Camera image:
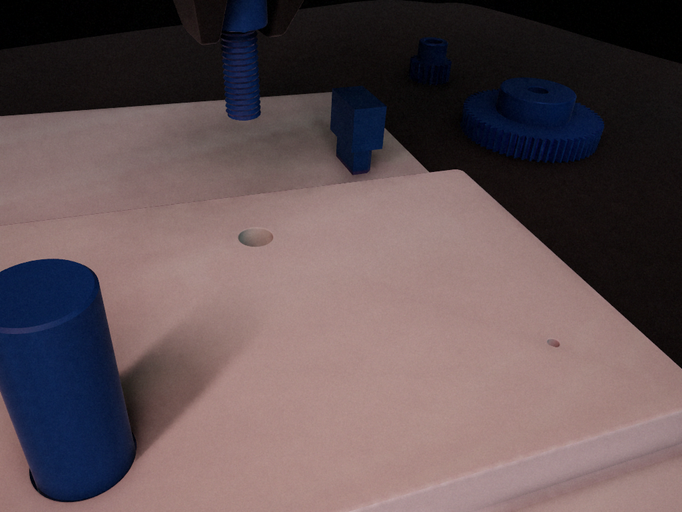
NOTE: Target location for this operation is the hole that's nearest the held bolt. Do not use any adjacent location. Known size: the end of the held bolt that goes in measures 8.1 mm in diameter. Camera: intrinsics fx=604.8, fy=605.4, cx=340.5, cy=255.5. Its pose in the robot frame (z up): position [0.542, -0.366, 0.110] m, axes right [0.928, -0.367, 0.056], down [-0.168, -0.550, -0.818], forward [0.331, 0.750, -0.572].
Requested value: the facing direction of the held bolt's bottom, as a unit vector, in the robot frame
[0.02, 0.00, -1.00]

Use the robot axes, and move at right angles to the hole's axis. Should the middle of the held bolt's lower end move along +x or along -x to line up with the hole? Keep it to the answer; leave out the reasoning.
+x

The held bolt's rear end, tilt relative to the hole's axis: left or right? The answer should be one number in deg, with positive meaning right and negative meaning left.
-1

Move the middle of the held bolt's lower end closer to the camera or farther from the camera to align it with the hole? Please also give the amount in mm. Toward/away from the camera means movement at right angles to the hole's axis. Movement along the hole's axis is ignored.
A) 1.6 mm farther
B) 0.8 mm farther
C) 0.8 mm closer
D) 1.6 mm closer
D

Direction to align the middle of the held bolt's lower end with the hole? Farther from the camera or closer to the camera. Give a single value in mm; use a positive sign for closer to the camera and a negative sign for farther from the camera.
+1.6

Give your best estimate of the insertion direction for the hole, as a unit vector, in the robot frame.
[0.00, 0.00, -1.00]

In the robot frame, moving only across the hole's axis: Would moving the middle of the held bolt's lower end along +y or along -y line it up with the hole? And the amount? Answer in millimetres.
-y, 2.1 mm
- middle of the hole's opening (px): x=255, y=236
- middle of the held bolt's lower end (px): x=243, y=113
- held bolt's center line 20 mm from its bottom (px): x=238, y=25
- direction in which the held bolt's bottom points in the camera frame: [-0.04, 0.81, 0.58]
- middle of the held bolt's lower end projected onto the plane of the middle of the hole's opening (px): x=248, y=233
